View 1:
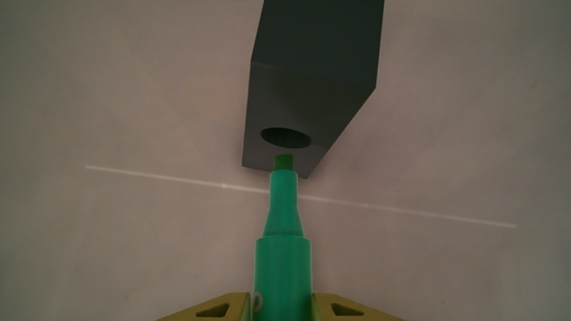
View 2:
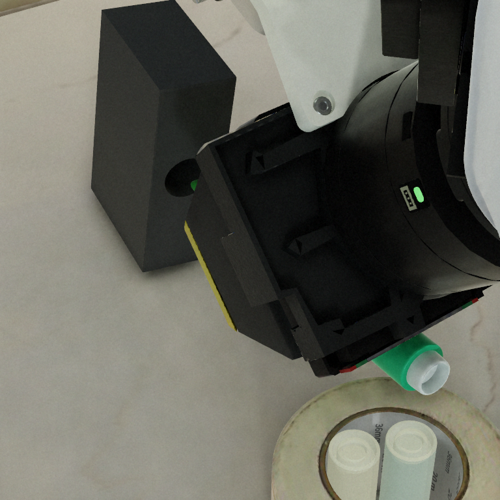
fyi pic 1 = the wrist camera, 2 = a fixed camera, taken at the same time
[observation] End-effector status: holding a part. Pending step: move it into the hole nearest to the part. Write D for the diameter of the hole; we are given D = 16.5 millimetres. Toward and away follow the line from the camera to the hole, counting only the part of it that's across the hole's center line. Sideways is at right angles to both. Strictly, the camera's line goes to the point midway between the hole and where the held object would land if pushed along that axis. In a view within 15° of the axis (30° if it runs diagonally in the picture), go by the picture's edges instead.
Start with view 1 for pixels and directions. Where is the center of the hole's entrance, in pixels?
(286, 138)
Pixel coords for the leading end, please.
(284, 154)
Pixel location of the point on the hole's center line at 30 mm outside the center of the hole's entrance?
(269, 234)
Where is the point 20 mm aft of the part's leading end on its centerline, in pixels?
(283, 219)
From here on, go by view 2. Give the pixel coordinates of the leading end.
(195, 181)
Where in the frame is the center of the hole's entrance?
(186, 177)
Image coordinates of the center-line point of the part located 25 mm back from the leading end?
(236, 214)
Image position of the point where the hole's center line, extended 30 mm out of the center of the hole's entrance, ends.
(223, 231)
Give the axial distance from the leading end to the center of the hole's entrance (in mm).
6.4
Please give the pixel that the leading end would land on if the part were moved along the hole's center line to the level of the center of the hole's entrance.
(187, 170)
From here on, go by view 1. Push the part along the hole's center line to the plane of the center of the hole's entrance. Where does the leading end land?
(287, 134)
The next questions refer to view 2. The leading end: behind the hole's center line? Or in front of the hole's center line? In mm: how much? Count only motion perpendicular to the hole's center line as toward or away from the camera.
2.8 mm in front
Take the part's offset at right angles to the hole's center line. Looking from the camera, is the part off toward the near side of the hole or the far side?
Near side
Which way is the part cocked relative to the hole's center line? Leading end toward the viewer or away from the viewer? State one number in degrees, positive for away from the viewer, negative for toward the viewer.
2.5
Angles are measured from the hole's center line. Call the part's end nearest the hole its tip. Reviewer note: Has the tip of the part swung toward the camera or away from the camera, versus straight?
The tip has swung 2.5° away from the camera.
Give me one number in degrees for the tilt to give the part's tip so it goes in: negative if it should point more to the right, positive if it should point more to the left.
-10.9°
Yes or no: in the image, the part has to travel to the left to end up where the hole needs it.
Yes
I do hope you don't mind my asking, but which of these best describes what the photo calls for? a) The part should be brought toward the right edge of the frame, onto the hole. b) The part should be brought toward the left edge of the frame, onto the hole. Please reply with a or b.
b
